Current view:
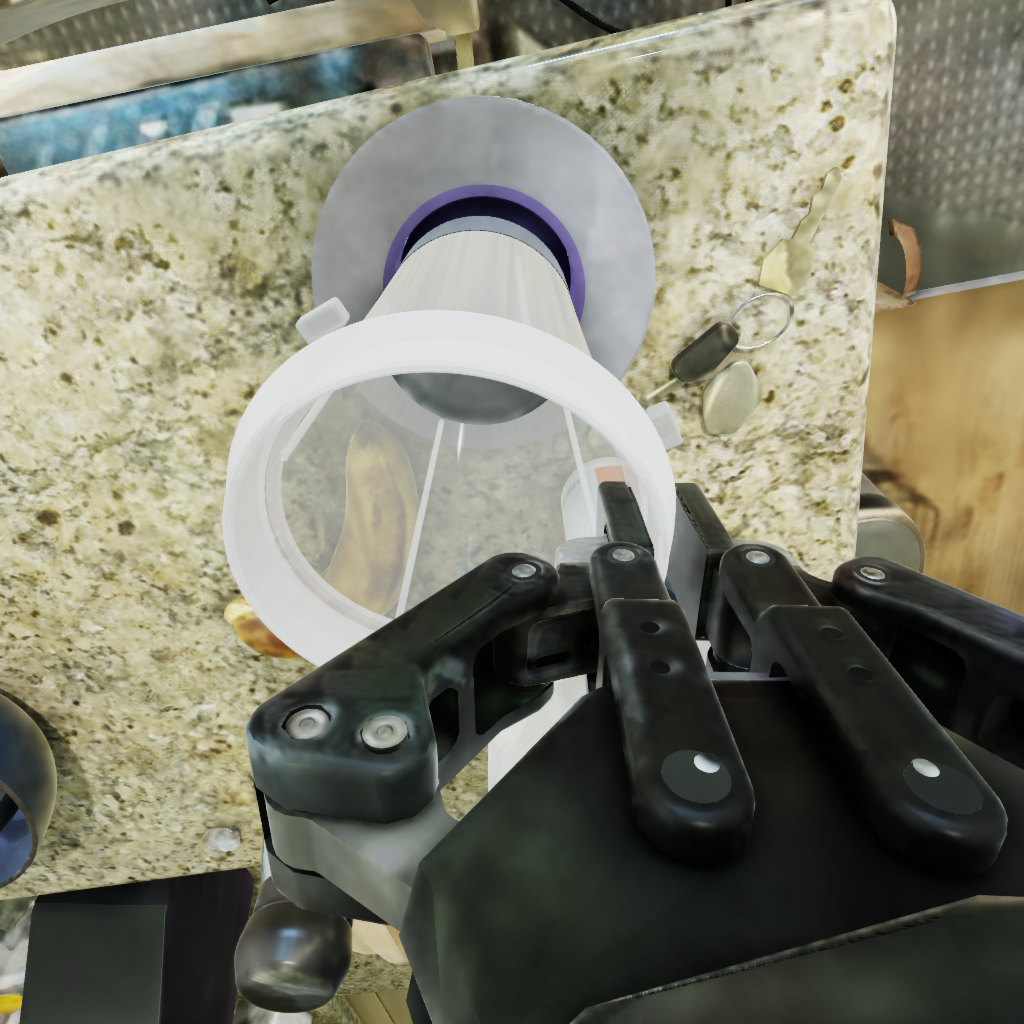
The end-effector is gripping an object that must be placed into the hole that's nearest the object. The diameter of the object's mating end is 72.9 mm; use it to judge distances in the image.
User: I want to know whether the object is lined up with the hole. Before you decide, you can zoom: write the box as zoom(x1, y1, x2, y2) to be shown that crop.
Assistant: zoom(190, 50, 720, 580)
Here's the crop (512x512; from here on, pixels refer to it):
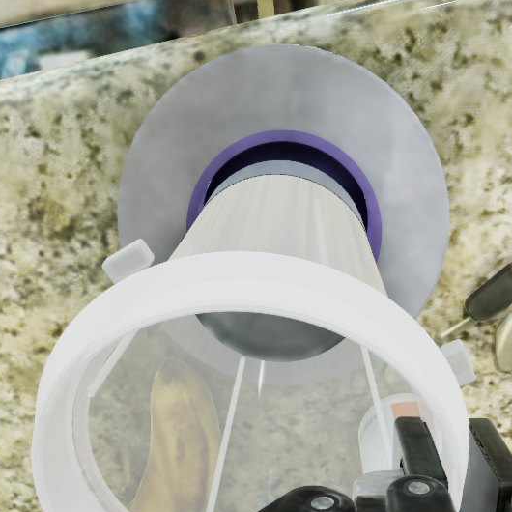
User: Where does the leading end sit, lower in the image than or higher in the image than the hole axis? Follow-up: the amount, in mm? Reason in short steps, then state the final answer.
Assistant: Leading end at (281, 247), hole at (284, 237)
Gap along the axis ≈ 6.2 mm
Pushed straight in, it lands at (282, 244)
Its miss has a component of 6.9 px down in the image
Scale that way ≈ 2.37 px/mm
Offset = 6.9 / 2.37 = 2.9 mm
So: Lower, 2.9 mm
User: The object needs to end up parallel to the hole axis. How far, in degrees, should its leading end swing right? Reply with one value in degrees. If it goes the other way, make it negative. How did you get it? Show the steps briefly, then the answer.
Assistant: Leading end at (281, 247)
50 mm back along its center line: (275, 297)
If it were straight, that would be at (278, 285)
The difference has a component of 3.3 px left
At about 2.78 px/mm, that's 3.3 / 2.78 = 1.2 mm
Its tail end leans asin(1.2 / 50) = 1° that way, so its leading end points right
So: -1
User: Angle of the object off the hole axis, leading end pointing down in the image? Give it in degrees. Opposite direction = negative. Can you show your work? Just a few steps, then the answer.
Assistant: Leading end at (281, 247)
50 mm back along its center line: (275, 297)
If it were straight, that would be at (278, 285)
The difference has a component of 13.0 px down in the image
At about 2.71 px/mm, that's 13.0 / 2.71 = 4.8 mm
Its tail end leans asin(4.8 / 50) = 6° that way, so its leading end points up in the image
So: -6
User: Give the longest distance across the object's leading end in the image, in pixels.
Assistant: 169 px
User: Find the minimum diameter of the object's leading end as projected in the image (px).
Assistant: 163 px
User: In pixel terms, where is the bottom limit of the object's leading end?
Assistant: (284, 324)
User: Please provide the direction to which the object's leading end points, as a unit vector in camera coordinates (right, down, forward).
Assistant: [0.01, -0.60, 0.80]
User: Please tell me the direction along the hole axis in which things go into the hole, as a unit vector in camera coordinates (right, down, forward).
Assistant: [-0.01, -0.52, 0.85]
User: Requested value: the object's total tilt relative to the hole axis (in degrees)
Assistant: 6 deg
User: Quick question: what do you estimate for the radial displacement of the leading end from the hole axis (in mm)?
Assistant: 3.1 mm
